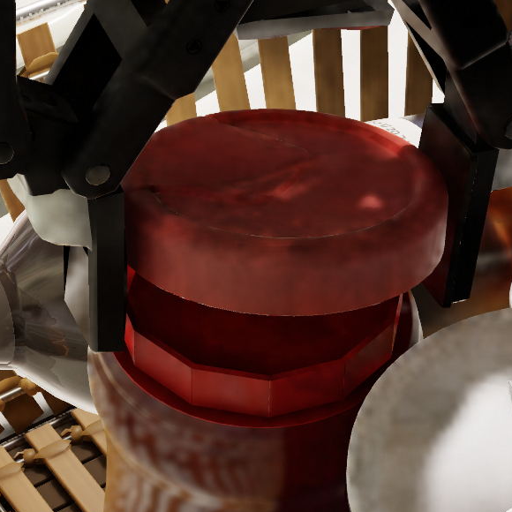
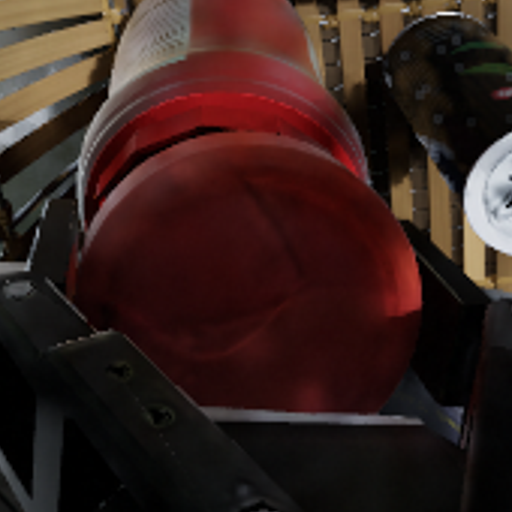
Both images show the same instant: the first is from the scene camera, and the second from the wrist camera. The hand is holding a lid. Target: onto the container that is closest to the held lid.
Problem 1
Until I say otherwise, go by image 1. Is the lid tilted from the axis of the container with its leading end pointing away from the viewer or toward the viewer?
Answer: Toward
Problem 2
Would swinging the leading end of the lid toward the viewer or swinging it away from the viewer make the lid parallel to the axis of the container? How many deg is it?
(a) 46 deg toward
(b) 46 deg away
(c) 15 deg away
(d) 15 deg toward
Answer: c
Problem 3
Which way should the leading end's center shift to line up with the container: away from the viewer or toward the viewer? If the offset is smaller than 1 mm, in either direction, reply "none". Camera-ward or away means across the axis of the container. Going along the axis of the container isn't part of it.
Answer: none
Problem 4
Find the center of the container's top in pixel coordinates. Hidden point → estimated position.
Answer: (259, 272)
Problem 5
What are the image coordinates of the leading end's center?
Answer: (278, 234)
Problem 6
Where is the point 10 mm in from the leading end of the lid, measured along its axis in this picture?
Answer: (280, 188)
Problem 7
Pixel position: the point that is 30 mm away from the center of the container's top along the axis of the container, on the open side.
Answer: (263, 160)
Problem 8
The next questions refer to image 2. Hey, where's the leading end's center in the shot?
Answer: (238, 287)
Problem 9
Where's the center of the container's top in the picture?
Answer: (221, 246)
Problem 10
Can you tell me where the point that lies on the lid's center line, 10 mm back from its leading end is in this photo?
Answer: (247, 310)
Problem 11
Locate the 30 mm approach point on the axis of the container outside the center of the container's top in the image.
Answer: (225, 347)
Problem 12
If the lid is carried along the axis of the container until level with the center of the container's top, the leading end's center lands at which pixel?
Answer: (235, 253)
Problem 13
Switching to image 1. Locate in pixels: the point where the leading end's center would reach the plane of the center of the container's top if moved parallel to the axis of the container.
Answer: (277, 274)
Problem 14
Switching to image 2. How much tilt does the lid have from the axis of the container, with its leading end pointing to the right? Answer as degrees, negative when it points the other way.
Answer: -8
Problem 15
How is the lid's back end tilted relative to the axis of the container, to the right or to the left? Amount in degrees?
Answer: 8 deg right
